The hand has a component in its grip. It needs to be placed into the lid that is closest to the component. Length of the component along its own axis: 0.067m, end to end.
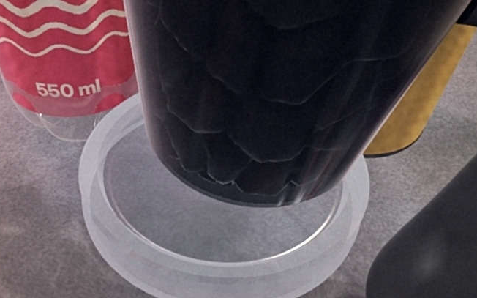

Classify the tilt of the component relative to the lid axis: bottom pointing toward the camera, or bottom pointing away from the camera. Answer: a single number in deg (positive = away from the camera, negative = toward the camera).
2
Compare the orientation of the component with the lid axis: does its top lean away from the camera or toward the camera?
Toward
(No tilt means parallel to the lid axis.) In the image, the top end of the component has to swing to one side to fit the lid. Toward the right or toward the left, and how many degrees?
Toward the left, 3°
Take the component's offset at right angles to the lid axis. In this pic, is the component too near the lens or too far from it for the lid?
Too far
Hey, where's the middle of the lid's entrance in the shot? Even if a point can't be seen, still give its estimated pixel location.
(222, 158)
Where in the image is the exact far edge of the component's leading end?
(257, 63)
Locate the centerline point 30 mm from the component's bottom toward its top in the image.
(277, 7)
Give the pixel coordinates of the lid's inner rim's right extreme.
(350, 172)
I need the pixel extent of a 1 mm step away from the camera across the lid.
2.9
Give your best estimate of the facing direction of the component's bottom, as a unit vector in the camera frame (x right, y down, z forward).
[-0.04, 0.56, 0.83]
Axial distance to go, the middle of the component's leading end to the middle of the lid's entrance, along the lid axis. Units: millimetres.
3.7 mm
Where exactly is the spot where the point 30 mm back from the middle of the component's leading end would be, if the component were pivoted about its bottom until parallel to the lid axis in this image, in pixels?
(269, 2)
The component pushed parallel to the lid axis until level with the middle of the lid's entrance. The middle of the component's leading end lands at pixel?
(248, 139)
